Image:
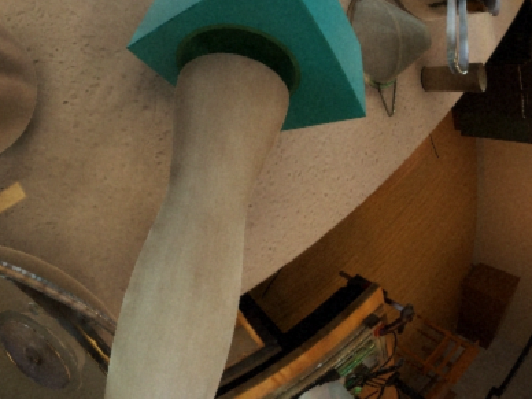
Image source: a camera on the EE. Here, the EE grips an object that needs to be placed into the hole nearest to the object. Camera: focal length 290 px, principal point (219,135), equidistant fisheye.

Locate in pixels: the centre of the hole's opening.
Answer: (236,72)
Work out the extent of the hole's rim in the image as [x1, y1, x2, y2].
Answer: [180, 28, 295, 105]
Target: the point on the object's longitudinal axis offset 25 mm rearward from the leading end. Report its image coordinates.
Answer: (220,142)
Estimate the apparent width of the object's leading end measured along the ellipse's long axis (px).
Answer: 107 px
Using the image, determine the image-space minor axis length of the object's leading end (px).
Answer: 62 px
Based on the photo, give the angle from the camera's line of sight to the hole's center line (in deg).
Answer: 51 degrees
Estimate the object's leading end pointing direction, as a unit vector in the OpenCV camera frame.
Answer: [0.22, -0.87, 0.43]
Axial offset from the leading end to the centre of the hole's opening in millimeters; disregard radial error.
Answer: 4.1 mm
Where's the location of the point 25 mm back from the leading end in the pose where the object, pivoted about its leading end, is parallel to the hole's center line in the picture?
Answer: (220,142)
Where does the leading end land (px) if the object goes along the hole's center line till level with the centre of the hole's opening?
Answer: (236,79)
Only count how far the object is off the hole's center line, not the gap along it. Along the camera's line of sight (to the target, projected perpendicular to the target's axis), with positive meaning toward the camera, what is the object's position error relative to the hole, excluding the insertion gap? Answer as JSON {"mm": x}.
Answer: {"mm": -4.8}
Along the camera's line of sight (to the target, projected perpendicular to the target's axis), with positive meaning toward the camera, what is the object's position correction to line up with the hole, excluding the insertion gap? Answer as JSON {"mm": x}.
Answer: {"mm": 4.8}
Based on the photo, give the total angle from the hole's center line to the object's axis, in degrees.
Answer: 1 degree
